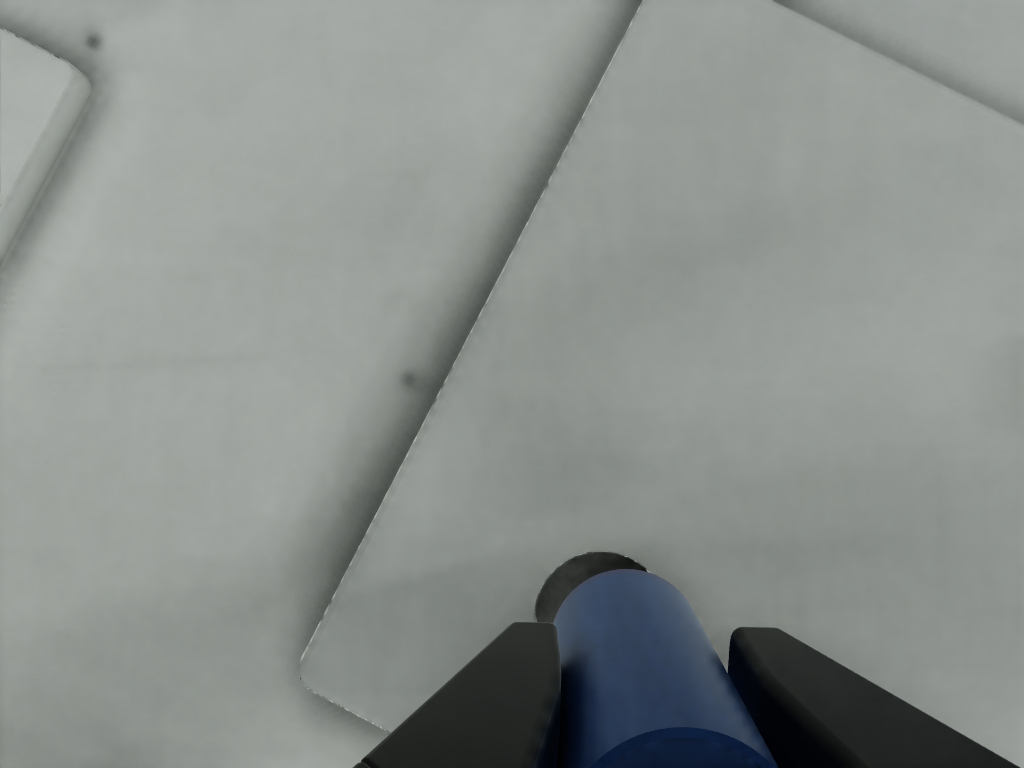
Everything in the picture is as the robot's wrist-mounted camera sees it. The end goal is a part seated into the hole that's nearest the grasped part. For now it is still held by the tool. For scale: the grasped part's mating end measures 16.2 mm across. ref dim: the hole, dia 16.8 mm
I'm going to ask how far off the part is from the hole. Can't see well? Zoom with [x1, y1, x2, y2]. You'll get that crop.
[470, 408, 830, 768]
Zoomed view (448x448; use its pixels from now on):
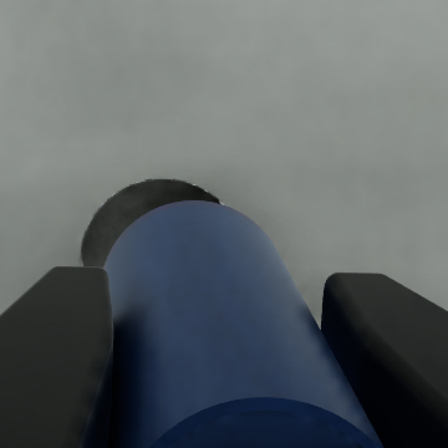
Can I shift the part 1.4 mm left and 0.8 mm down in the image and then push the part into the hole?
Not yet. Swing the part's rear end 6 degrees up in the image, pivoting on its leading end. Then make that move, and guide it straight in.
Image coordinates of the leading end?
(193, 290)
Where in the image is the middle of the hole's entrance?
(163, 262)
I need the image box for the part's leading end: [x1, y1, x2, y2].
[99, 198, 286, 382]
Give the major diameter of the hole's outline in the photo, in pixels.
168
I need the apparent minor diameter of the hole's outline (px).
166
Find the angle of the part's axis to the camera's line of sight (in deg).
16
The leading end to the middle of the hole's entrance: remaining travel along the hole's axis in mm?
Unclear from nearly end-on: roughly 18 to 35 mm. A side view would help.
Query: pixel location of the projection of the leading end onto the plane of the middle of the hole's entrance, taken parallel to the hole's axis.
(177, 254)
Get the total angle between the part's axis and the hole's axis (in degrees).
6
